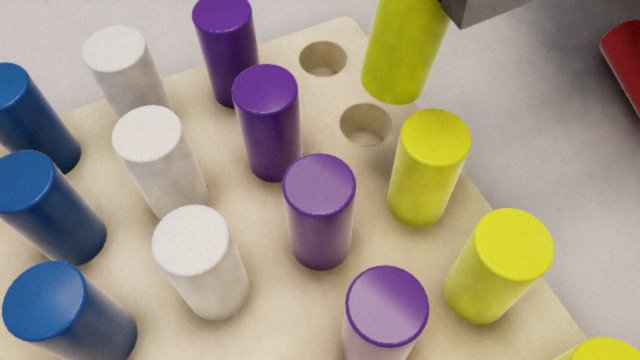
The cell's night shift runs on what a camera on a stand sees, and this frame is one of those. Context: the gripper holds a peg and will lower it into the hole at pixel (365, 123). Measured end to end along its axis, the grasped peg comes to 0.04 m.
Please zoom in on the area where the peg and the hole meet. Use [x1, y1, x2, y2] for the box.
[260, 0, 550, 290]
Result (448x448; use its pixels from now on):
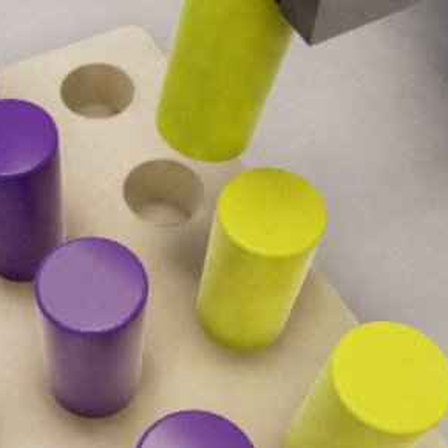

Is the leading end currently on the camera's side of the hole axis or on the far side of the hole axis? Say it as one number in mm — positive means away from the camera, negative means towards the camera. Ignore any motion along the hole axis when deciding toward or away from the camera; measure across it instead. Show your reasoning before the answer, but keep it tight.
Leading end at [204, 126], hole at [163, 190]
Gap along the axis ≈ 27.4 mm
Pushed straight in, it lands at [187, 231]
Its miss has a component of 37.9 px towards the camera
Scale that way ≈ 4.75 px/mm
Offset = 37.9 / 4.75 = 8.0 mm
Answer: -8.0

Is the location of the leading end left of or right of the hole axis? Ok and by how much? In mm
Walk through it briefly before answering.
Leading end at [204, 126], hole at [163, 190]
Gap along the axis ≈ 27.4 mm
Pushed straight in, it lands at [187, 231]
Its miss has a component of 29.1 px right
Scale that way ≈ 5.79 px/mm
Offset = 29.1 / 5.79 = 5.0 mm
Answer: Right, 5.0 mm

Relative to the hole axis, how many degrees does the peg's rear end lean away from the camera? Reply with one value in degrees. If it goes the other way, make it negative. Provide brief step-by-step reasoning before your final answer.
Leading end at [204, 126]
20 mm back along its center line: [240, 10]
If it were straight, that would be at [221, 16]
The difference has a component of 9.2 px away from the camera
At about 5.79 px/mm, that's 9.2 / 5.79 = 1.6 mm
Its rear end leans asin(1.6 / 20) = 5° that way, so its leading end points towards the camera
Answer: 5

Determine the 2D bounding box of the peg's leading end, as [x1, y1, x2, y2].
[154, 90, 253, 164]

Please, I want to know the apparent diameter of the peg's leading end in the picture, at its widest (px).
101 px

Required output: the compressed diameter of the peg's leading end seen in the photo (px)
71 px
